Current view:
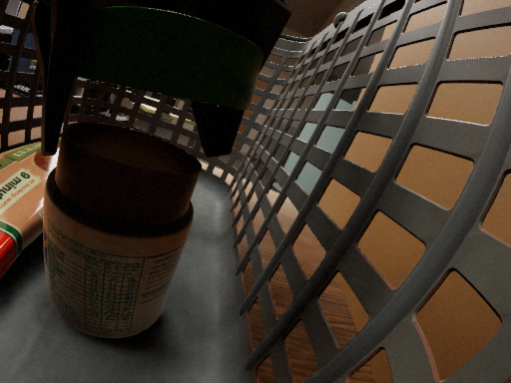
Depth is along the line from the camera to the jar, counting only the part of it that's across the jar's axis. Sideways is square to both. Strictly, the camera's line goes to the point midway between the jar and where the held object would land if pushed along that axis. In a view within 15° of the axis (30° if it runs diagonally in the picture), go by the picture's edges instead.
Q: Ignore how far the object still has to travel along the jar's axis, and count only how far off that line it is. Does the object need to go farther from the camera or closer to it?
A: Farther from the camera, by 6 mm.
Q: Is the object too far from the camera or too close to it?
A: Too close to the camera, by 6 mm.
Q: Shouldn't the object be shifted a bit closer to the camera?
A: No
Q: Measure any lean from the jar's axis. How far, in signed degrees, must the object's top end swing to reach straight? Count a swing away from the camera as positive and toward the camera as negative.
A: +3°
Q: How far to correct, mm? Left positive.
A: 3 mm
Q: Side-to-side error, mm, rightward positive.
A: 3 mm
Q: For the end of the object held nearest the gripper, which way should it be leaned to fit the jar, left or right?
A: right
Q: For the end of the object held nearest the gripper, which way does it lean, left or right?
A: left
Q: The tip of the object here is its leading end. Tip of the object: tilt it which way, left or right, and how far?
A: 7° to the left
